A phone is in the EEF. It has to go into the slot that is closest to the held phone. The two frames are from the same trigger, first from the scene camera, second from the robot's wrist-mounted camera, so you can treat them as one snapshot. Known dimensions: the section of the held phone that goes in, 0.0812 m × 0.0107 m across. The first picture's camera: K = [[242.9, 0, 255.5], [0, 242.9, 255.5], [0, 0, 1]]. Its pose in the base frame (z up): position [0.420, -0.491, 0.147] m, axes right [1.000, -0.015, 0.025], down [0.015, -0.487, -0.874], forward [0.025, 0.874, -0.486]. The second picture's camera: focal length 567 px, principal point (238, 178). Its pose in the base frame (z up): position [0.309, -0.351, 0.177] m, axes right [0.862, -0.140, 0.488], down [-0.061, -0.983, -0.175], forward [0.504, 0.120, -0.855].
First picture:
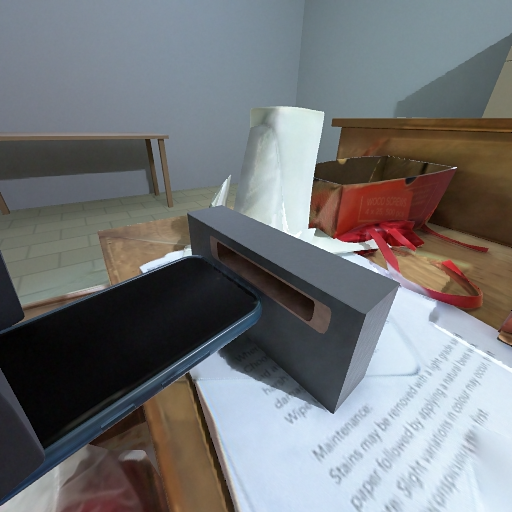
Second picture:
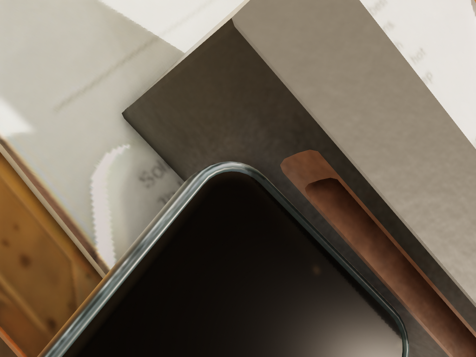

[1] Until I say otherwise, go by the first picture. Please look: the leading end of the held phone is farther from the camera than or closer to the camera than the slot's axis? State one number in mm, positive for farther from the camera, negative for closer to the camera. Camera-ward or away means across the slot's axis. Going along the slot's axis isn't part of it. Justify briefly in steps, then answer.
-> The first picture: leading end at (229, 277), slot at (256, 275)
The second picture: leading end at (323, 243), slot at (416, 293)
Let g be the gap along the axis, d the offset away from the first picture's camera, and s the offset downward in the first picture
s ≈ -5.9 mm
In the first picture it looks 17.3 mm out along the axis: 0.83 g + 0.56 d + 0.01 s = 17.3
In the second picture it looks -27.0 mm across the axis (right is positive): -1.0 d + 0.04 s = -27.0
Solving: g = 2.9 mm, d = 26.8 mm
Answer: 26.8
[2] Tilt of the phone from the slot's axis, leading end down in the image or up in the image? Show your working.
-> Leading end at (229, 277)
50 mm back along its center line: (159, 314)
If it were straight, that would be at (157, 309)
The difference has a component of 5.7 px down in the image
At about 1.77 px/mm, that's 5.7 / 1.77 = 3.2 mm
Its tail end leans asin(3.2 / 50) = 4° that way, so its leading end points up in the image
Answer: Up
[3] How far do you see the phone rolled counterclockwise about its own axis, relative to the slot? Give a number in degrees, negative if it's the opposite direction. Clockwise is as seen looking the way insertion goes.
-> 0
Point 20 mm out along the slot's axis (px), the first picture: (229, 288)
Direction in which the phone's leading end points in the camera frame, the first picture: [0.73, -0.36, 0.58]
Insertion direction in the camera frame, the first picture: [0.75, -0.30, 0.58]
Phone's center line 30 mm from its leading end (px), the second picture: (263, 334)
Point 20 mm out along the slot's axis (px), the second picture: (382, 355)
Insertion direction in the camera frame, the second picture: [0.57, -0.68, 0.46]
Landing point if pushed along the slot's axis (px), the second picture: (329, 236)
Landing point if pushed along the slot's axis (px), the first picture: (232, 276)
